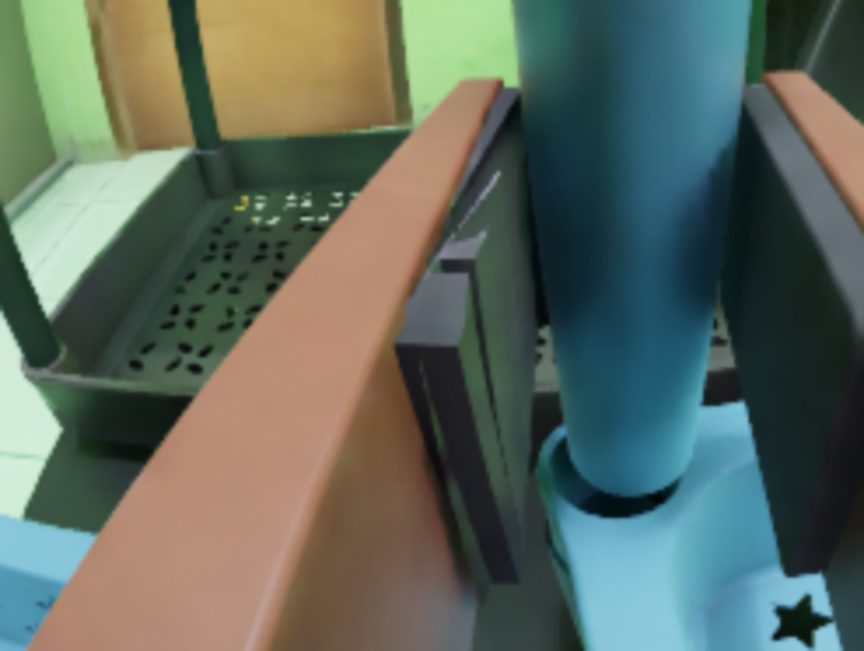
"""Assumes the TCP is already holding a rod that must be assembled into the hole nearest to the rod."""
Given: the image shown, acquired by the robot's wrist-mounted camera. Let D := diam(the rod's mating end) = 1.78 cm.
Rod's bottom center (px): [631, 447]
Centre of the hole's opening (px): [616, 464]
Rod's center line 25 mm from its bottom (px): [631, 334]
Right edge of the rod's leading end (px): [692, 445]
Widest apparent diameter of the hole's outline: 133 px
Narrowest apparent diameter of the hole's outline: 100 px
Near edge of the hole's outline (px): [616, 517]
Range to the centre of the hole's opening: 10.0 cm
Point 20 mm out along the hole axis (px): [614, 368]
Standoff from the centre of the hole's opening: 3.7 mm
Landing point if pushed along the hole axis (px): [630, 462]

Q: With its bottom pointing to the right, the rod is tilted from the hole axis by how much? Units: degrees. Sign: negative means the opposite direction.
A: 0

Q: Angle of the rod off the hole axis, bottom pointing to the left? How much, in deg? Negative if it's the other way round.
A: 0

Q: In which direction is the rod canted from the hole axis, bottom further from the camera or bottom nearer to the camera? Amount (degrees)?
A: Further, 8°
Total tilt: 8°
